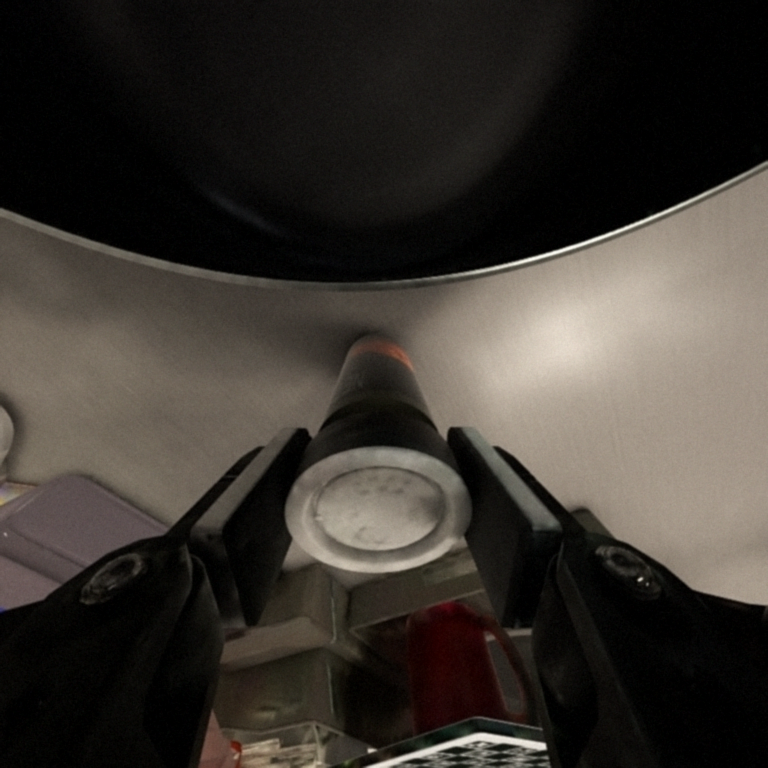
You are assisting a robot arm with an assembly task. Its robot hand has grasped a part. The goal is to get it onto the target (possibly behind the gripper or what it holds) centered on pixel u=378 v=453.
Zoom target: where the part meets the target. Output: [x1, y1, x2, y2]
[270, 320, 490, 540]
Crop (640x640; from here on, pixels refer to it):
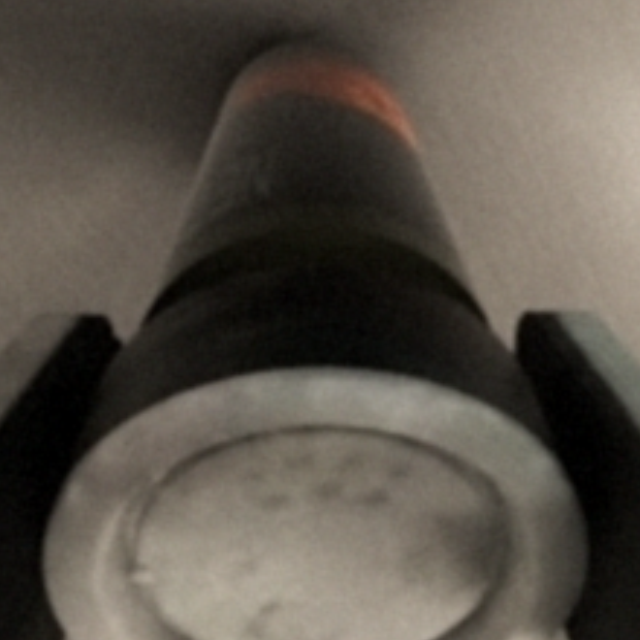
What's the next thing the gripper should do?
Shift the part 3 mm away from the camera. Then slide it straight on.
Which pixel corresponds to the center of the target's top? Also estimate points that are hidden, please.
(315, 389)
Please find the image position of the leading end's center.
(315, 453)
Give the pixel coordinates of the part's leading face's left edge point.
(91, 456)
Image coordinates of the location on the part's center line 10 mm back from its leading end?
(316, 553)
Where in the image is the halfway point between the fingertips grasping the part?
(317, 380)
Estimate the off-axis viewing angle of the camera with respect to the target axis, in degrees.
41
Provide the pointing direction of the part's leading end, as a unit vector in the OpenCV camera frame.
[-0.03, -0.44, 0.90]
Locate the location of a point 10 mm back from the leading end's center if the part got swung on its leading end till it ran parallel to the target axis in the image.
(315, 551)
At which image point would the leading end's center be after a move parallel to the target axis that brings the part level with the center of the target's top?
(315, 366)
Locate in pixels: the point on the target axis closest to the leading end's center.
(315, 478)
